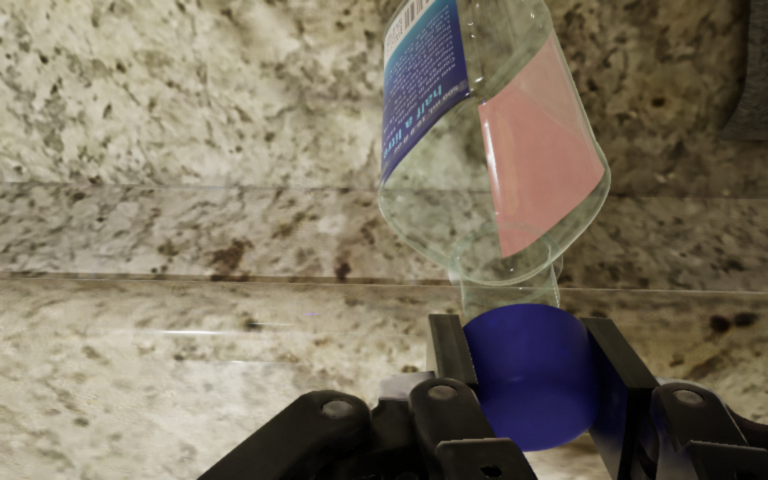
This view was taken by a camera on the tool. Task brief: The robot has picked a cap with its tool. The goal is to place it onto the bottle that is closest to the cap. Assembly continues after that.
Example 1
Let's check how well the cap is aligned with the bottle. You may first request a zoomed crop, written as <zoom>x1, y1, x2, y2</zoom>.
<zoom>360, 170, 670, 480</zoom>
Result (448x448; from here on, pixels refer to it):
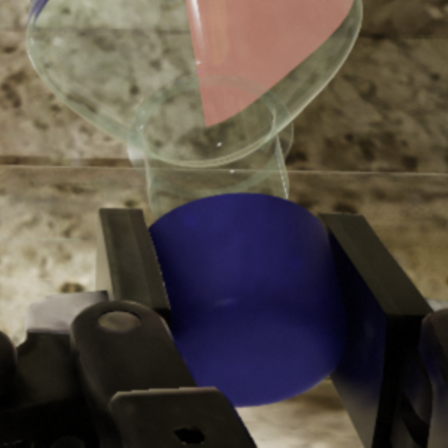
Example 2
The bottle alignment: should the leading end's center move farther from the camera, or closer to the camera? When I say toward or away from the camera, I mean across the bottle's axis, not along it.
Farther
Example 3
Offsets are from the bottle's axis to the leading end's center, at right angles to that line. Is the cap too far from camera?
No
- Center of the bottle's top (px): [218, 194]
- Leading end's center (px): [230, 256]
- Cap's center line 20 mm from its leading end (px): [248, 363]
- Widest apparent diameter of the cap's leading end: 196 px
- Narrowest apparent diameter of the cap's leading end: 121 px
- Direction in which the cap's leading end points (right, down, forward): [0.01, -0.68, 0.73]
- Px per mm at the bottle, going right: 5.6
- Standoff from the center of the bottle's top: 21.1 mm
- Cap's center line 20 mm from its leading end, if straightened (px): [248, 362]
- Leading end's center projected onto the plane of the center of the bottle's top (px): [215, 163]
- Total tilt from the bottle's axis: 1°
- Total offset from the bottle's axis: 8.0 mm
